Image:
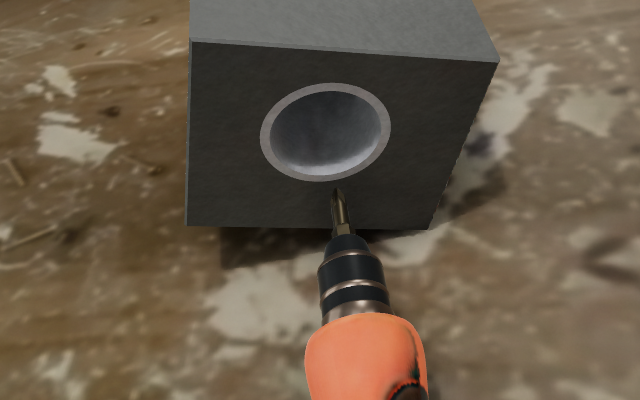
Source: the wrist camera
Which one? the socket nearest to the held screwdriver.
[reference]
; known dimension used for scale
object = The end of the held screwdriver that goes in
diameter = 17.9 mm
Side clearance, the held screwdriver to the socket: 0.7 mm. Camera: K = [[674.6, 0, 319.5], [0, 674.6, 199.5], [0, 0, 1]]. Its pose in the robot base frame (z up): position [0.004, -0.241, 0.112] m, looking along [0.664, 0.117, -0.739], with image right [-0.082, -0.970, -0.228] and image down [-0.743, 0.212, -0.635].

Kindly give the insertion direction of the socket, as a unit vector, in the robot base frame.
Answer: [1.00, 0.03, 0.00]
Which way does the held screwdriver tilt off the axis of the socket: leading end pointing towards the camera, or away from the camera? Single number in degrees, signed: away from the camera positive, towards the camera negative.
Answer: -1
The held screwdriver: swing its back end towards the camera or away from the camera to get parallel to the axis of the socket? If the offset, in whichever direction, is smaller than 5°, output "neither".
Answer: neither
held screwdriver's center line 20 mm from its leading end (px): (351, 279)
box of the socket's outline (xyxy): [269, 91, 381, 175]
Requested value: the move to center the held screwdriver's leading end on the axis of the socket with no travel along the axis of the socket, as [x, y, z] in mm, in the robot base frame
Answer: [0.0, -0.9, 11.5]
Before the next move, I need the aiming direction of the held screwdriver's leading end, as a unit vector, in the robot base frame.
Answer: [1.00, 0.02, 0.02]
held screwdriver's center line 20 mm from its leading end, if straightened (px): (352, 277)
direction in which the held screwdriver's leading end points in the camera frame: [-0.11, -0.75, 0.65]
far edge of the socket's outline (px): (332, 174)
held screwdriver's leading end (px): (336, 188)
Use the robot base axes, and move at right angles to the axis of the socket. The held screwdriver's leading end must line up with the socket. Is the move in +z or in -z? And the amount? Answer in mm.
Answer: 11 mm +z
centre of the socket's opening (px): (325, 135)
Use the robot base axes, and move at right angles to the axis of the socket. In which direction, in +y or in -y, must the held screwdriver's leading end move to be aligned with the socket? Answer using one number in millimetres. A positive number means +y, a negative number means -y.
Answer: -1
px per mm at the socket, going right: 5.8
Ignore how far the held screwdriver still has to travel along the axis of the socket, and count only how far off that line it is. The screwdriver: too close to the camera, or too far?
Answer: Too far
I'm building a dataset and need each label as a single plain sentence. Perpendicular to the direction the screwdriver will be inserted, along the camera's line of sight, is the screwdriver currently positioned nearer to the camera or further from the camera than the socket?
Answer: It is positioned further from the camera.
